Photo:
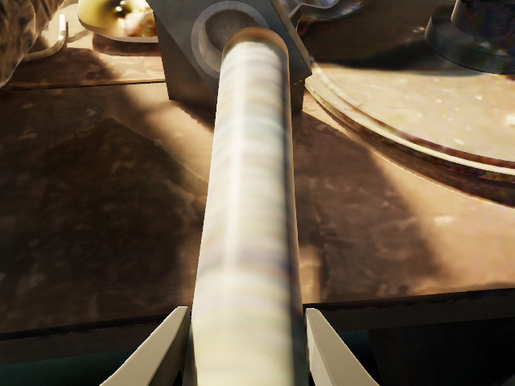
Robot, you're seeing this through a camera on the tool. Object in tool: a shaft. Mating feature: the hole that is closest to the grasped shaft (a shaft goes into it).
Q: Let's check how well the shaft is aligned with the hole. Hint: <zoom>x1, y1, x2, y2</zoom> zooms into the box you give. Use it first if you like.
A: <zoom>110, 0, 430, 320</zoom>
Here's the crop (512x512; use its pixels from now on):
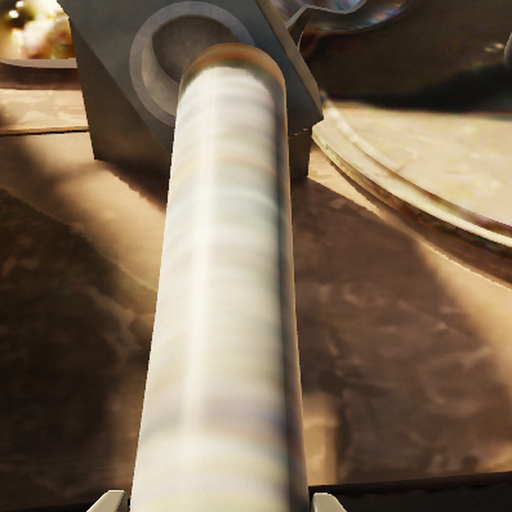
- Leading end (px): (232, 89)
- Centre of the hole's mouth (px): (194, 70)
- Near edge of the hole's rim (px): (201, 14)
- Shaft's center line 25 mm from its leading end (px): (230, 147)
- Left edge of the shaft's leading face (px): (180, 82)
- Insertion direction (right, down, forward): [0.02, -0.60, 0.80]
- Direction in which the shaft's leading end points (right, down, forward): [0.01, -0.76, 0.65]
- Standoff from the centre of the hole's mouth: 5.5 mm
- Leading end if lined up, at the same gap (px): (193, 77)
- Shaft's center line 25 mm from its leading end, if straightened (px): (230, 127)
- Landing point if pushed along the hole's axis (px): (233, 82)
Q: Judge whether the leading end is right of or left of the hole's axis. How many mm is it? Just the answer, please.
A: 10.8 mm right
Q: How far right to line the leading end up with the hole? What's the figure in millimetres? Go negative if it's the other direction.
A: -10.8
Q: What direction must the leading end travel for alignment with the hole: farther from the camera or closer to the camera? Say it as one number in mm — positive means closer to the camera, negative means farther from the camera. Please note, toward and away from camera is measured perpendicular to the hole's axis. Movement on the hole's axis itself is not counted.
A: 1.7
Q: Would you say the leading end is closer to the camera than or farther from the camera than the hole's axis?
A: Farther
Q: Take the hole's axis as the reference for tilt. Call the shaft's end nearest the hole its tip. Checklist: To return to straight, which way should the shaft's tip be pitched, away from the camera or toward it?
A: The tip should be pitched 12° away from the camera.
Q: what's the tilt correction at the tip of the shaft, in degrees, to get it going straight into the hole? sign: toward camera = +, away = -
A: -12°
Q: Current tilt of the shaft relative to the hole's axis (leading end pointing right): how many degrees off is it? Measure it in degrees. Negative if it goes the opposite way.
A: -2
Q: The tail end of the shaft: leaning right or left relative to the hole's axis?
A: Right
